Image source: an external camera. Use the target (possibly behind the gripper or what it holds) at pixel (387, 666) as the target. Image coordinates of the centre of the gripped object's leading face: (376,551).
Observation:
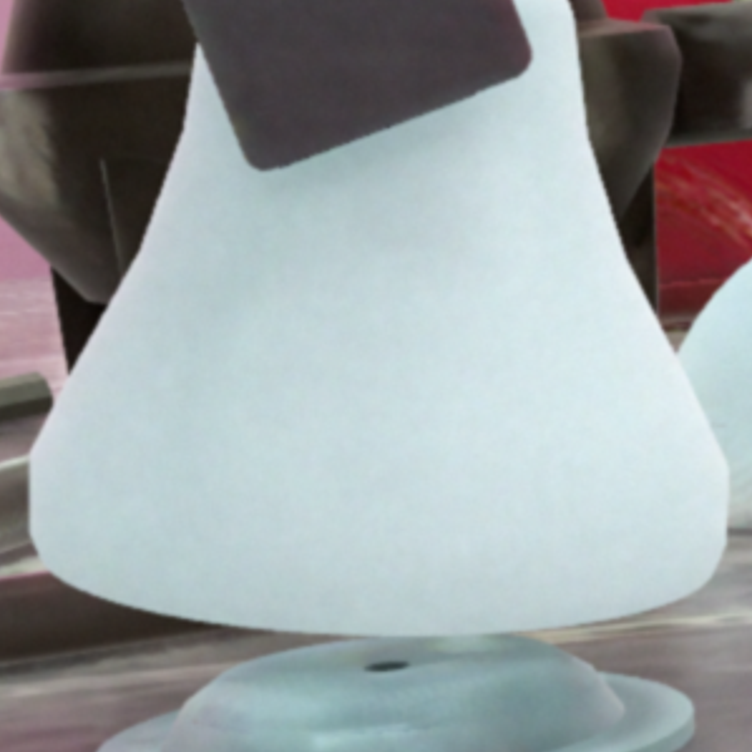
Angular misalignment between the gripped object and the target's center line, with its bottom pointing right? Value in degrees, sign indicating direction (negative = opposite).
-6
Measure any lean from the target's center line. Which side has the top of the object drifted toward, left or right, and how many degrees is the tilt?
Right, 6°
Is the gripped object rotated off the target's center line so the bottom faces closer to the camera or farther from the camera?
farther
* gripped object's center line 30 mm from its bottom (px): (384,194)
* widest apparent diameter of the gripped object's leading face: 691 px
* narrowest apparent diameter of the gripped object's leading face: 157 px
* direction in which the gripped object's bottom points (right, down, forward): [-0.02, 0.98, 0.21]
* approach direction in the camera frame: [0.09, 0.99, 0.14]
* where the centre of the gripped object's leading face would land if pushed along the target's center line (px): (387,666)
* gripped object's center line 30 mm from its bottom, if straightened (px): (344,193)
